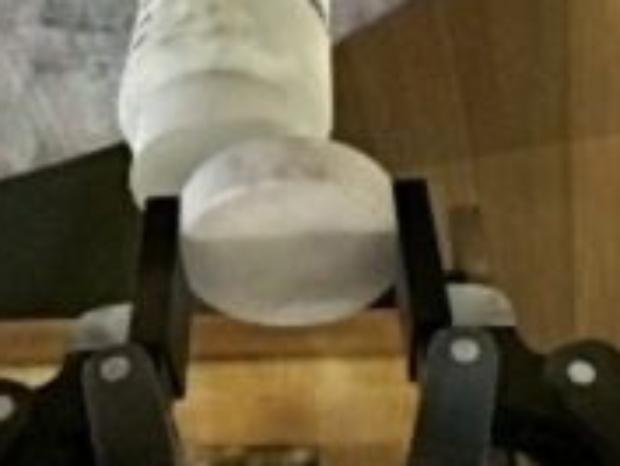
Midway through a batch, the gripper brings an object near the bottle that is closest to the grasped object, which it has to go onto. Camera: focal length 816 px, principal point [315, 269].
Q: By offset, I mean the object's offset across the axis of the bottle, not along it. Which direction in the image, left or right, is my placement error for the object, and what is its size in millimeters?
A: Right, 15.8 mm

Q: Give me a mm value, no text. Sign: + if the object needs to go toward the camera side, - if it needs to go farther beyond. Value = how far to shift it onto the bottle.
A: -6.6

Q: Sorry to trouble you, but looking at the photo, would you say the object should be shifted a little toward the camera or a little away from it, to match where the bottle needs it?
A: away

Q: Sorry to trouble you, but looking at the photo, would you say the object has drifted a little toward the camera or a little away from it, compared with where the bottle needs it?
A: toward
